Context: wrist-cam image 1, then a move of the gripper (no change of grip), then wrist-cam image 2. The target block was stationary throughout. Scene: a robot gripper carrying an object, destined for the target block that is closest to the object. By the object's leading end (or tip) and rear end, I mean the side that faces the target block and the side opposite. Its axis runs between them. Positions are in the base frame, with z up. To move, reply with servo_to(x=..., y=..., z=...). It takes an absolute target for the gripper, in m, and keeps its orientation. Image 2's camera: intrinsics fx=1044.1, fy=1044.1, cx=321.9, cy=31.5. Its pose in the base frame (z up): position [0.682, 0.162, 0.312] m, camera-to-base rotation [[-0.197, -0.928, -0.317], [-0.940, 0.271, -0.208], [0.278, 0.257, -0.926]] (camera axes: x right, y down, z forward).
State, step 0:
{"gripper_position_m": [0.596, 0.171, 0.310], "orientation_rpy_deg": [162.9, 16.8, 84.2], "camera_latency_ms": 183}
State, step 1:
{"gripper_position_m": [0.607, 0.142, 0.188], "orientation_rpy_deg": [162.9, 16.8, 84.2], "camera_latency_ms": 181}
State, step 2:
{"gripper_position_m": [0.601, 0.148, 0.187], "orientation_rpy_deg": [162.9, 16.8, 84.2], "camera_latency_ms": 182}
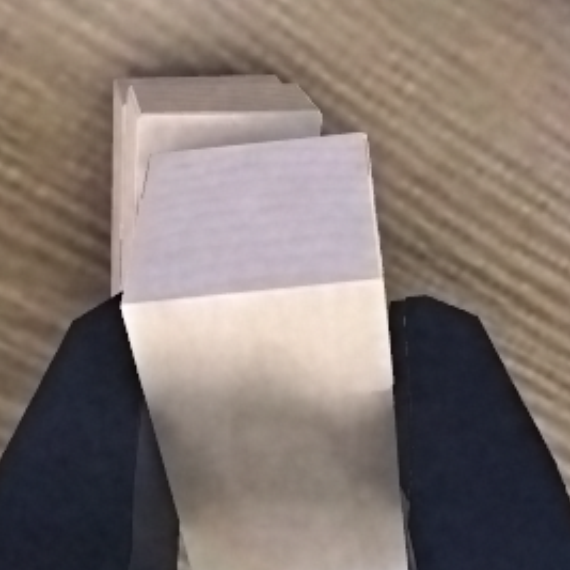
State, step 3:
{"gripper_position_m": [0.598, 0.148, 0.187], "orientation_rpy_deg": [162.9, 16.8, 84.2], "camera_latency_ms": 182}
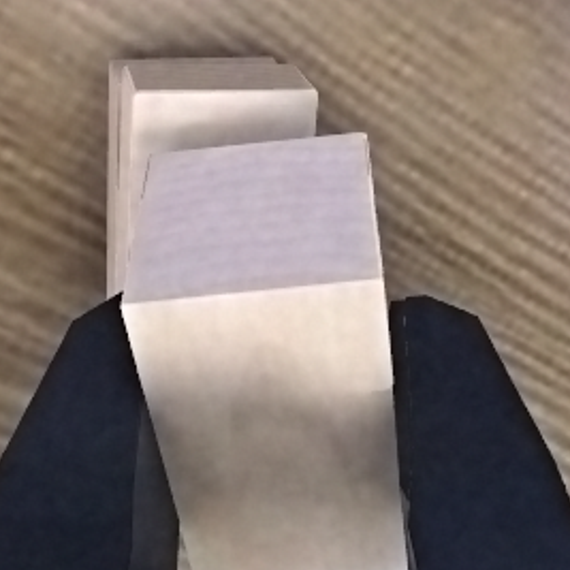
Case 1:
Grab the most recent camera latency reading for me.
182 ms

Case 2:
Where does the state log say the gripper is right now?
[0.598, 0.148, 0.187]

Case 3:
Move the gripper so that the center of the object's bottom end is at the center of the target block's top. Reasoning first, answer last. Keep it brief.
Now at [0.598, 0.148, 0.187]
Move by [0.002, 0.008, -0.012]
x: 0.598 + 0.002 = 0.600
y: 0.148 + 0.008 = 0.156
z: 0.187 - 0.012 = 0.175
Final answer: servo_to(x=0.600, y=0.156, z=0.175)
